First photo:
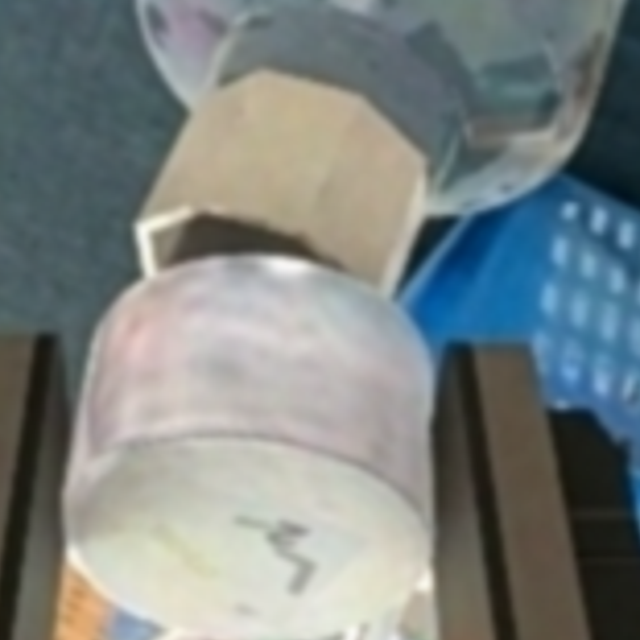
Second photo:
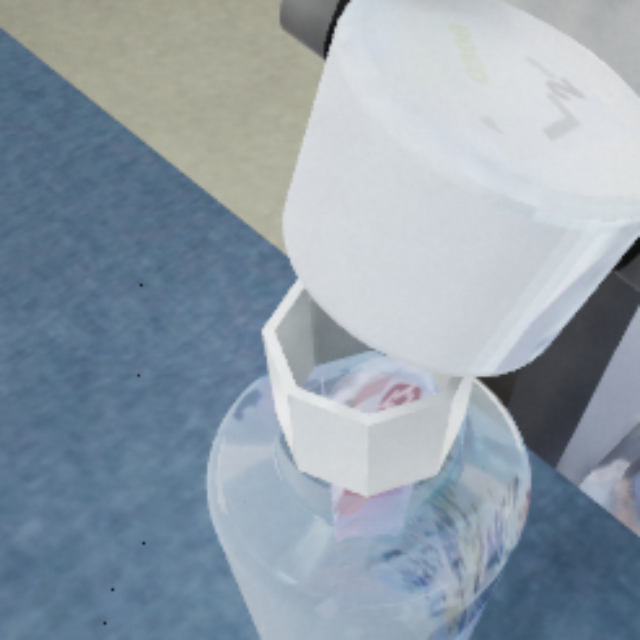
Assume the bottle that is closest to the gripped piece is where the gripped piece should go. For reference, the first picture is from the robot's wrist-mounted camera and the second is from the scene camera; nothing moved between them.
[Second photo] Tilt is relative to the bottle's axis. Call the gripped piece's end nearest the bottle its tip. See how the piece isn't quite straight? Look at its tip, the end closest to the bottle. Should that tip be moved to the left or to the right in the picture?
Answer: Right
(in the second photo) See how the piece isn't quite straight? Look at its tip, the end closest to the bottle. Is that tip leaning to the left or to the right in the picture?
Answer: Left
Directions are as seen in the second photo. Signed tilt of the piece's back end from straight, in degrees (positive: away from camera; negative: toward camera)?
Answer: +4°
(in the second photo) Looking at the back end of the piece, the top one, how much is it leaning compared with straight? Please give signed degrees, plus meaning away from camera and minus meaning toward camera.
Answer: +4°
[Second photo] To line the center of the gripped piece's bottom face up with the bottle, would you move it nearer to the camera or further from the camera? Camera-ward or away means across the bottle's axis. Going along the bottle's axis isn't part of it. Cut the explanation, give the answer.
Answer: nearer
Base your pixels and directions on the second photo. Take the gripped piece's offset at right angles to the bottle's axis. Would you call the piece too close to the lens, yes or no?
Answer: No
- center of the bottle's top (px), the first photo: [253, 288]
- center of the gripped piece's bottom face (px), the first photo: [263, 365]
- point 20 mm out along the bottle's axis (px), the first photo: [181, 454]
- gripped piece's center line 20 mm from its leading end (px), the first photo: [245, 539]
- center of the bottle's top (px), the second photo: [370, 332]
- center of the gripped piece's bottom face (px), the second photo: [422, 268]
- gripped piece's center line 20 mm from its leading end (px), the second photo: [511, 98]
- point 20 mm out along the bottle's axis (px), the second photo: [376, 194]
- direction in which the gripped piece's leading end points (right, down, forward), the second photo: [-0.32, 0.49, 0.81]
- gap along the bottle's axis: 9.8 mm
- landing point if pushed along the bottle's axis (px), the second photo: [414, 328]
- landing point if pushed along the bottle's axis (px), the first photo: [296, 284]
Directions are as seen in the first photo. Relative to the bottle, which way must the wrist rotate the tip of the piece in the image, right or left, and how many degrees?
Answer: Right, 13 degrees
